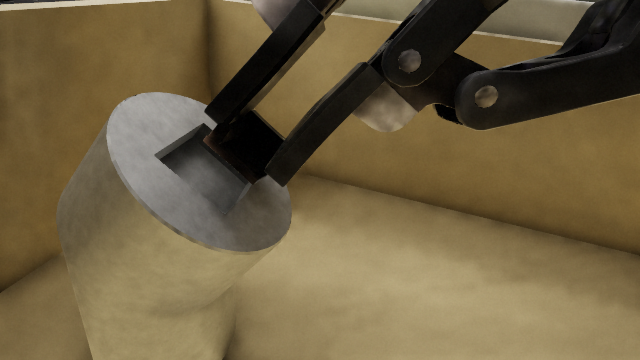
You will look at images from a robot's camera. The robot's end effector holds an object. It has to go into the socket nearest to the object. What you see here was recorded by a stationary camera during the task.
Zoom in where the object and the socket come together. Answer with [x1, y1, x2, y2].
[60, 60, 290, 290]
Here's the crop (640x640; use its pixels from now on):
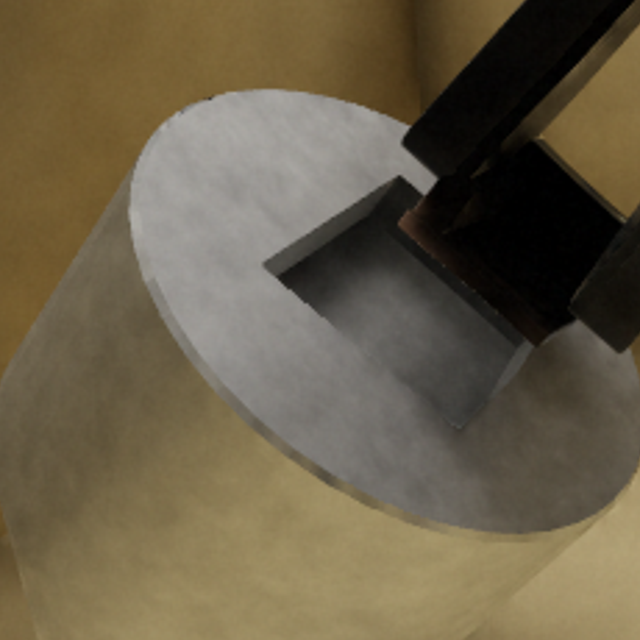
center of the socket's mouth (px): [429, 294]
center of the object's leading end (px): [503, 270]
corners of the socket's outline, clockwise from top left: [260, 264], [400, 173], [560, 317], [463, 438]
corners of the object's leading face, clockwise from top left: [394, 224], [472, 199], [592, 308], [539, 355]
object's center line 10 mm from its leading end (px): [566, 197]
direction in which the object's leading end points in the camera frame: [-0.67, 0.70, 0.24]
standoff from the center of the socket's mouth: 4.5 mm
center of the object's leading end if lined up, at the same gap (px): [454, 264]
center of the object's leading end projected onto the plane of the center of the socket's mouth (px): [478, 298]
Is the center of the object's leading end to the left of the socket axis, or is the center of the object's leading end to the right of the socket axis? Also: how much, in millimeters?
3.8 mm right
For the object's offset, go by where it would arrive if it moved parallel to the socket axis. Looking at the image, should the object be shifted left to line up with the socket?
Yes
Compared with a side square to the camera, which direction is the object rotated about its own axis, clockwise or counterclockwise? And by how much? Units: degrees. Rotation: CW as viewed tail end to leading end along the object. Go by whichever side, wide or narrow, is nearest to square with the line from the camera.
7° clockwise
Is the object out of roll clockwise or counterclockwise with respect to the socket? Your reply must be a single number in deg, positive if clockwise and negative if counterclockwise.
5
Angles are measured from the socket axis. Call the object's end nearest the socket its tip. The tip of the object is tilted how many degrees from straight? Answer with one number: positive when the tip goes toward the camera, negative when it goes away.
+12°
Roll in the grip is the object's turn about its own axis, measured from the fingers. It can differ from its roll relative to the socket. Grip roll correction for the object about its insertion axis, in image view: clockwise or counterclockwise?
counterclockwise
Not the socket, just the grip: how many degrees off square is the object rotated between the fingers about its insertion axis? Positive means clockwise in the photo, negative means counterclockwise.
5°
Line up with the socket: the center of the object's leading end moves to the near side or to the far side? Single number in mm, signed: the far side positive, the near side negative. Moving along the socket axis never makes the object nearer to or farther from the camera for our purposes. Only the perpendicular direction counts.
-4.9
